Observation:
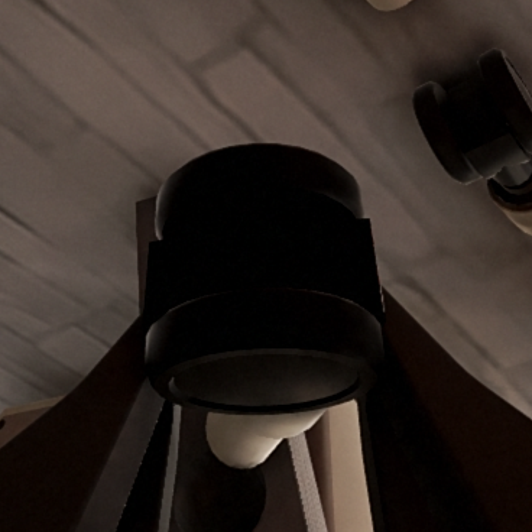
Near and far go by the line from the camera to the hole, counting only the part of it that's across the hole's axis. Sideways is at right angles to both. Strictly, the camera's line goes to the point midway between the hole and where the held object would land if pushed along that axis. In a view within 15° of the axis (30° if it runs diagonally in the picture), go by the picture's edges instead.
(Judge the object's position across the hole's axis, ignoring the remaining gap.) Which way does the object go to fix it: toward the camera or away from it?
Toward the camera, 7 mm.

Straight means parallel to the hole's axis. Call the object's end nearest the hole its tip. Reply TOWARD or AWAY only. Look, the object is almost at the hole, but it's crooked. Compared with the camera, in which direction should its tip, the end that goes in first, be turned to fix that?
TOWARD

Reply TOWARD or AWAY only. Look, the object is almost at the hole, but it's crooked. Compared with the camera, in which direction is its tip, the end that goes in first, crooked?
AWAY

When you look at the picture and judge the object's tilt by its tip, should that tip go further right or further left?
The tip should go further right.

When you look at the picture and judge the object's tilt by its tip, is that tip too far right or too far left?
The tip is too far left.

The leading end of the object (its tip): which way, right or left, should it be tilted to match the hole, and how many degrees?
Right, 12°

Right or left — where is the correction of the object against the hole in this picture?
Left
